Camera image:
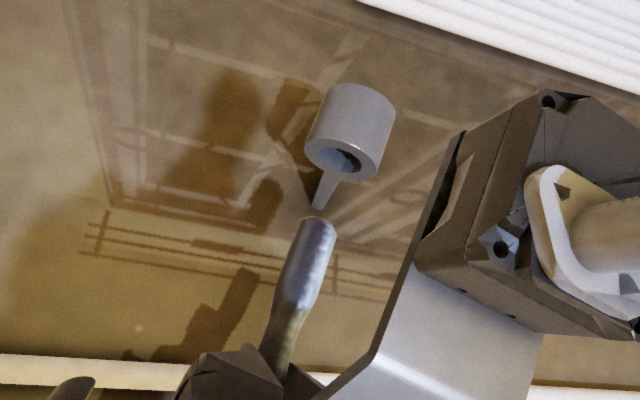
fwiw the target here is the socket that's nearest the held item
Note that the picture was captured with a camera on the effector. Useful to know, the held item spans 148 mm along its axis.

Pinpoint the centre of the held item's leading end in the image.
(319, 225)
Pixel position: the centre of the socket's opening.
(339, 160)
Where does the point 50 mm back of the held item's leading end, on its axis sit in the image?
(280, 337)
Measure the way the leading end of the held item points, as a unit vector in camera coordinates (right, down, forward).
[0.28, -0.79, 0.55]
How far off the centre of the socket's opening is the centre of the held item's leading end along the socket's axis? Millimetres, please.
33.4 mm
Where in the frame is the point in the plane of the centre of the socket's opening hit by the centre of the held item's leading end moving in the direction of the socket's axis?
(344, 158)
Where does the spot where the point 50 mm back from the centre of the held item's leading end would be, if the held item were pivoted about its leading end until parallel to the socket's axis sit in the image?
(275, 341)
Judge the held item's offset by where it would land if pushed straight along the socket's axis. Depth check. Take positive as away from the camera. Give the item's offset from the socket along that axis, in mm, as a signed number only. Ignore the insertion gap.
-3.1
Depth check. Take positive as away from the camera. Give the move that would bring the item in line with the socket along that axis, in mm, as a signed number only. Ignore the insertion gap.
+3.1
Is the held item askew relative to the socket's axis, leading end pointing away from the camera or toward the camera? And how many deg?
away, 12 deg
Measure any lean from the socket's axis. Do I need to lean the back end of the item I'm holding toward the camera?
No.
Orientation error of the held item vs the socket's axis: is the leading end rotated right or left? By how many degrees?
left, 1 deg
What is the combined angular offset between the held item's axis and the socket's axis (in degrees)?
12 deg
